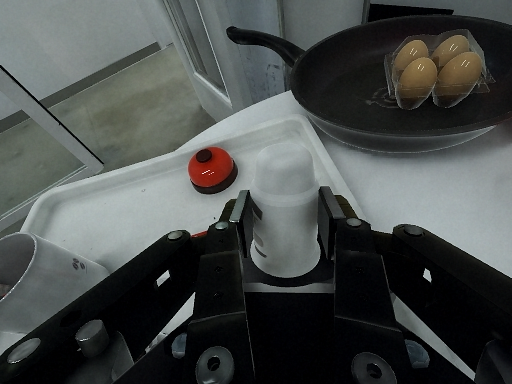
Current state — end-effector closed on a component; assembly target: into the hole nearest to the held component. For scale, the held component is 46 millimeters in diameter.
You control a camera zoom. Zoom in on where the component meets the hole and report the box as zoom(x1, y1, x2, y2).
zoom(130, 110, 400, 380)
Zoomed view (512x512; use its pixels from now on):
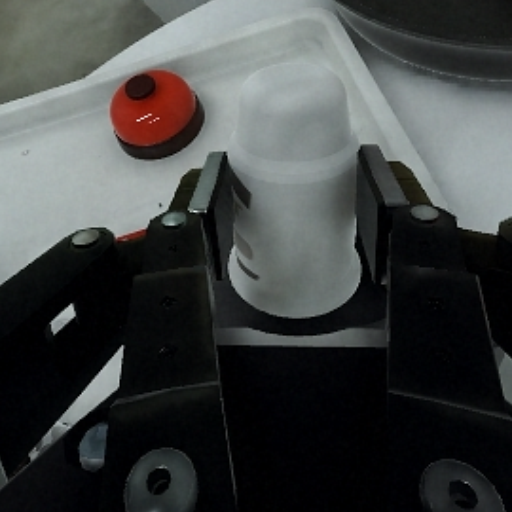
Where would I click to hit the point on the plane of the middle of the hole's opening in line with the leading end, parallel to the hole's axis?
[293, 288]
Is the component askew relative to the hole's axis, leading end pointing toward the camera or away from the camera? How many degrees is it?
toward, 1 degree
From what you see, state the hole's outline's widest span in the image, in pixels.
128 px
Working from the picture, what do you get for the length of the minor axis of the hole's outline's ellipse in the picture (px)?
92 px
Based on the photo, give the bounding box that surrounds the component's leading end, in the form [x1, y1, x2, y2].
[228, 222, 360, 318]
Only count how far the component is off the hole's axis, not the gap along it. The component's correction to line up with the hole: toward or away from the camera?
Away
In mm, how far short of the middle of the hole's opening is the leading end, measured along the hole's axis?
12 mm
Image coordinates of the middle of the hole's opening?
[339, 273]
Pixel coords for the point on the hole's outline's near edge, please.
[340, 325]
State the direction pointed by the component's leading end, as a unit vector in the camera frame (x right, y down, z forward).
[0.07, 0.86, 0.51]
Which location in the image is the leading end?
[293, 264]
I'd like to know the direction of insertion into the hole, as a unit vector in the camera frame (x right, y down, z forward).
[0.05, 0.85, 0.53]
